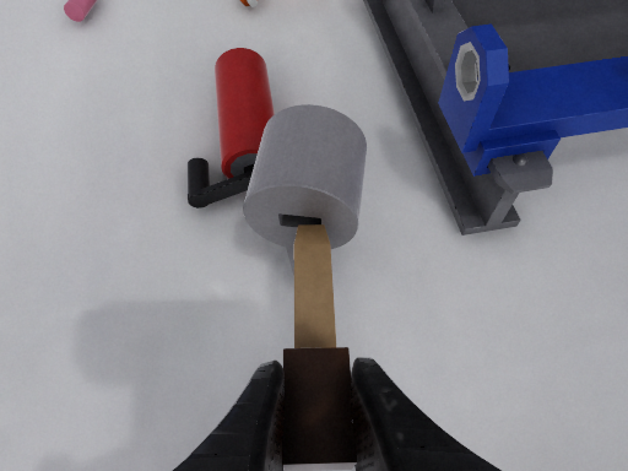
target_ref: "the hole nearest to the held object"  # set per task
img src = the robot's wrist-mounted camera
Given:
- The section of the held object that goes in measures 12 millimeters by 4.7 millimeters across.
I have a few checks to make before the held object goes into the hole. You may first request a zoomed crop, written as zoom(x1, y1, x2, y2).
zoom(210, 190, 390, 370)
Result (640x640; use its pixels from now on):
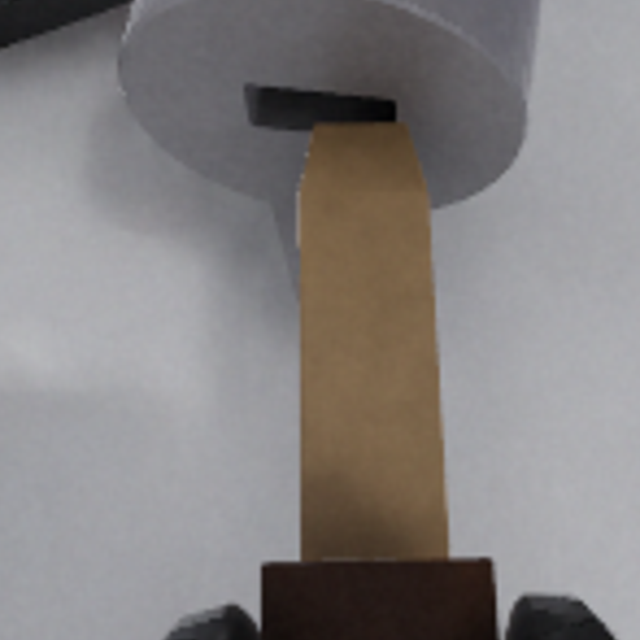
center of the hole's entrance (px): (320, 113)
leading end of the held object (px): (360, 127)
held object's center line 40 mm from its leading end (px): (373, 521)
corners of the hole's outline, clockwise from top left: (243, 83), (395, 99), (396, 142), (249, 126)
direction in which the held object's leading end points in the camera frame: [-0.03, -0.82, 0.57]
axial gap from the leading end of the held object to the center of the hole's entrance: 1.3 mm
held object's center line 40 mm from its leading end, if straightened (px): (291, 526)
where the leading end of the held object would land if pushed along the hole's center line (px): (362, 115)
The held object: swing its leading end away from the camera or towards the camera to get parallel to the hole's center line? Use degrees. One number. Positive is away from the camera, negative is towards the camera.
-4
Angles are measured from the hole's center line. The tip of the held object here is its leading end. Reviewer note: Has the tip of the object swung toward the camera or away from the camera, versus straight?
The tip has swung 4° away from the camera.
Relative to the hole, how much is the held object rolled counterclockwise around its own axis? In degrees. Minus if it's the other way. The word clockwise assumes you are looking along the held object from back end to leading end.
-2
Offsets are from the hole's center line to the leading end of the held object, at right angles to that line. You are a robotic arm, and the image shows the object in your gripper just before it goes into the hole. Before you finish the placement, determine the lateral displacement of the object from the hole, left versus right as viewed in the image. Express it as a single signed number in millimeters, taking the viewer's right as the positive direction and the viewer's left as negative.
+4.0 mm
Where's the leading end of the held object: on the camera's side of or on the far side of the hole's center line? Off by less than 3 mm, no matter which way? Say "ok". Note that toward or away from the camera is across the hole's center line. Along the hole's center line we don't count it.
ok
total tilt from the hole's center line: 10 deg
